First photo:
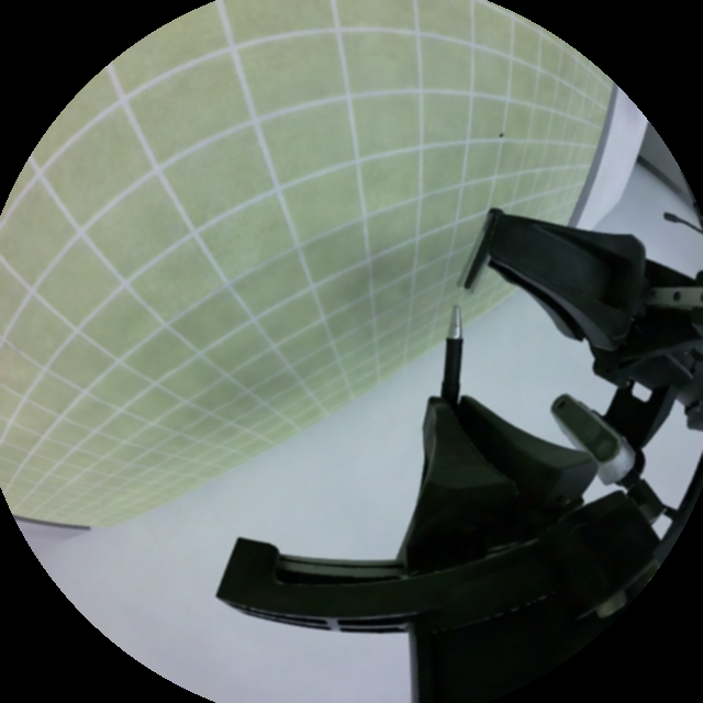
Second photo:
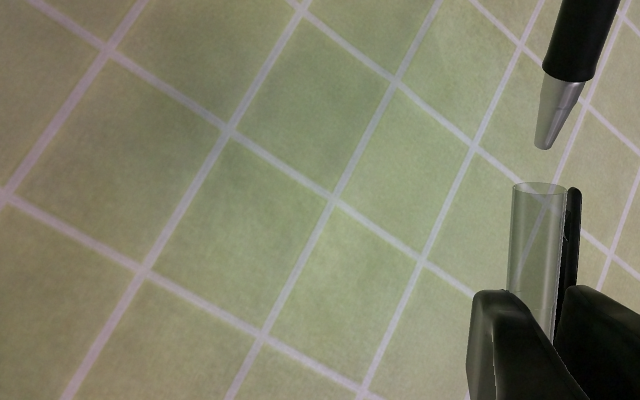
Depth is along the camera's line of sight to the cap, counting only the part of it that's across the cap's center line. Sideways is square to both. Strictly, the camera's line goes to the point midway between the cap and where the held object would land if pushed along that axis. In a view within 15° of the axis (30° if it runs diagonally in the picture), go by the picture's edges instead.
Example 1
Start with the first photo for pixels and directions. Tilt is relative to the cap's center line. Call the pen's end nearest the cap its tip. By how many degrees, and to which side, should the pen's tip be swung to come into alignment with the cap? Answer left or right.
25 degrees, right
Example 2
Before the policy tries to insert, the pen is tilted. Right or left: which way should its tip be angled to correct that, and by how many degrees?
Right, 25 degrees
